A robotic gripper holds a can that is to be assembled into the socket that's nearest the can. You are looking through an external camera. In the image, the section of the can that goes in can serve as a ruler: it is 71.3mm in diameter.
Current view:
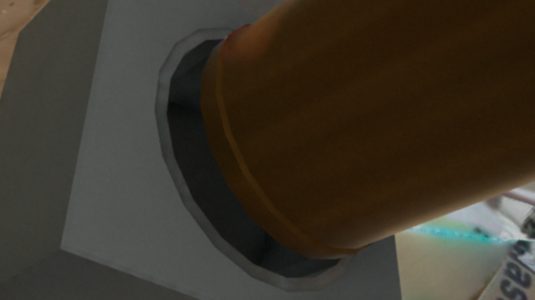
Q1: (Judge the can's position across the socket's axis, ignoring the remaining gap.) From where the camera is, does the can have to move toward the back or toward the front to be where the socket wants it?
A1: front
